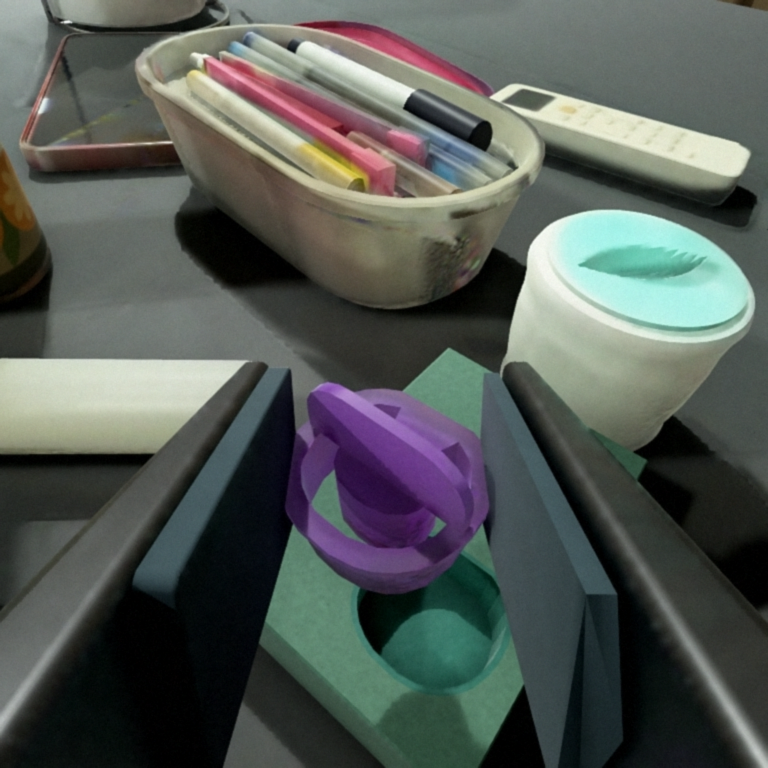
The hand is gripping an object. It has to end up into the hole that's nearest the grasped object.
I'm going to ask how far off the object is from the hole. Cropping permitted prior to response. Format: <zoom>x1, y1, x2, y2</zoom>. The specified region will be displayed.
<zoom>70, 308, 530, 768</zoom>
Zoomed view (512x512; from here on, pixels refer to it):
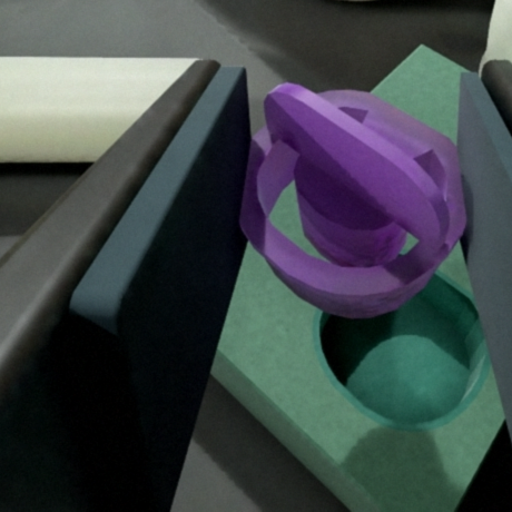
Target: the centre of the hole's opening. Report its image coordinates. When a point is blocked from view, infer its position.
(402, 330)
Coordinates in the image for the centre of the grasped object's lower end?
(352, 224)
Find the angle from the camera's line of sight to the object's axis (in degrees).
28°
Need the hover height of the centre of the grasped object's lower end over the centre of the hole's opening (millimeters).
36 mm
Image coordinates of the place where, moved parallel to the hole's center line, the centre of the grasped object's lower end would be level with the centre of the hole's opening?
(339, 320)
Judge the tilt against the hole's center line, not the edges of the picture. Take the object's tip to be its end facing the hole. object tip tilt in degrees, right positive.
4
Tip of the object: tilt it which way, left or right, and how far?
4° to the left
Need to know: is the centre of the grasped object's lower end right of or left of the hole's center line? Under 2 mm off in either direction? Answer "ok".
Left
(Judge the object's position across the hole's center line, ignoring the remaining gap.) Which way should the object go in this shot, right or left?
It should go right.
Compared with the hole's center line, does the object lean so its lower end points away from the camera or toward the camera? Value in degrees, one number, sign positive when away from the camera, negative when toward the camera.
+1
